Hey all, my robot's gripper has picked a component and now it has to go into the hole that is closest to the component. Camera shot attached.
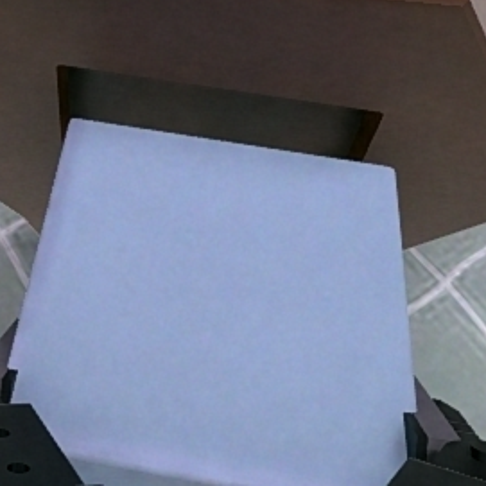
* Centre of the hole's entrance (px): (201, 160)
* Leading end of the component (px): (212, 234)
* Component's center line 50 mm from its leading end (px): (192, 450)
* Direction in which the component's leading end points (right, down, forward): [0.16, -0.68, 0.72]
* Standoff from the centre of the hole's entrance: 16.7 mm
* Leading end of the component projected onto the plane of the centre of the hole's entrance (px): (218, 170)
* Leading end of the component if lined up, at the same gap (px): (195, 225)
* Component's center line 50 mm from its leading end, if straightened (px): (191, 467)

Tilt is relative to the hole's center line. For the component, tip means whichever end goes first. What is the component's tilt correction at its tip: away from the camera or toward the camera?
The tip needs 13.9° toward the camera.

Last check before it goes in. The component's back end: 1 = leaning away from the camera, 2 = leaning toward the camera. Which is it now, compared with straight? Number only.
2

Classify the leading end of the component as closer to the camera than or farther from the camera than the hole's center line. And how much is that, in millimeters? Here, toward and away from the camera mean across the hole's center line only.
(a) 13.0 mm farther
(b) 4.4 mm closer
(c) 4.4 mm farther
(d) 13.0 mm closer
c

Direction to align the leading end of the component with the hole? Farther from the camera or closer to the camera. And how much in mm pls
Closer, 4.4 mm

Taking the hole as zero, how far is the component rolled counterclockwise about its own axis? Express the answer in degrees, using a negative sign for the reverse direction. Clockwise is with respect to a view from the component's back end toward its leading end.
1.5

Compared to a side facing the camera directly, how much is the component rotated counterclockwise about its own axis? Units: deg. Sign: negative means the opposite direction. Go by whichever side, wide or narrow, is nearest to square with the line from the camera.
-0.1
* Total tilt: 13.9°
